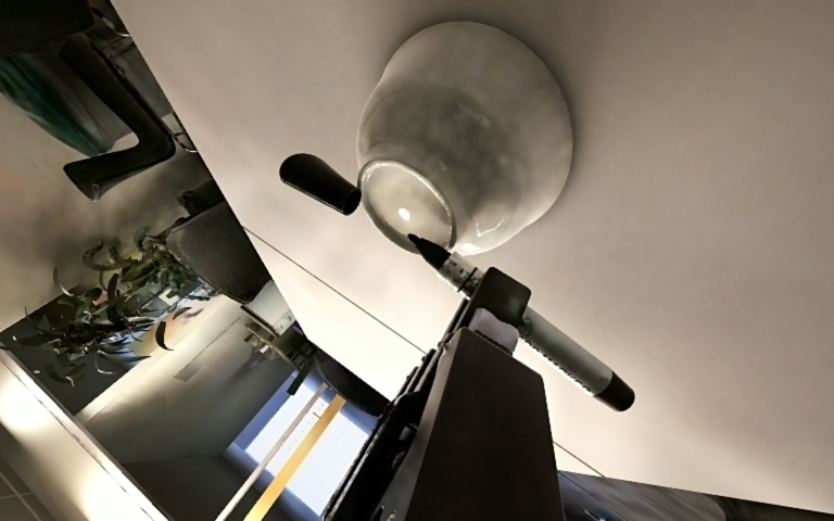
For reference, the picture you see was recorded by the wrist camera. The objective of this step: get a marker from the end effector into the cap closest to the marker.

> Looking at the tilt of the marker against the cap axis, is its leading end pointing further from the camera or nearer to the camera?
nearer
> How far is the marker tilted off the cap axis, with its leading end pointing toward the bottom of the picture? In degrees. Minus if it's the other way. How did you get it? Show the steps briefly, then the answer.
Leading end at (407, 234)
50 mm back along its center line: (489, 297)
If it were straight, that would be at (498, 285)
The difference has a component of 14.4 px toward the bottom of the picture
At about 2.13 px/mm, that's 14.4 / 2.13 = 6.8 mm
Its tail end leans asin(6.8 / 50) = 8° that way, so its leading end points toward the top of the picture
Answer: -8
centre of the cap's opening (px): (352, 202)
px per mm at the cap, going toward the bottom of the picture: 2.0
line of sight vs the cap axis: 62°
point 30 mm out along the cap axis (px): (401, 229)
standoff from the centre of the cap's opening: 33.2 mm
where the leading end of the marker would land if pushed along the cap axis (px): (354, 204)
